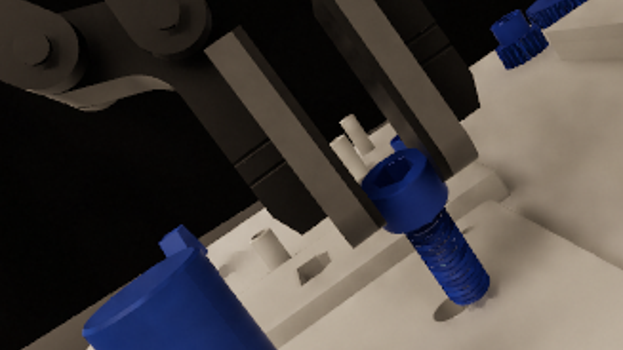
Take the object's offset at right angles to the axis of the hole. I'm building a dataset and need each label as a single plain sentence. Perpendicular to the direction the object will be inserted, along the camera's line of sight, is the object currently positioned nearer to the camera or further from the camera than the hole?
It is positioned nearer to the camera.

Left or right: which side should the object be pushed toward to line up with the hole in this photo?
left

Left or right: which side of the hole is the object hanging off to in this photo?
right

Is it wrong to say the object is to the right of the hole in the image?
No

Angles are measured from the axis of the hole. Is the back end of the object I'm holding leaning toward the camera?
Yes.

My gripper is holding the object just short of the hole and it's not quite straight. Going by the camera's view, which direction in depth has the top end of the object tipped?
Toward the camera
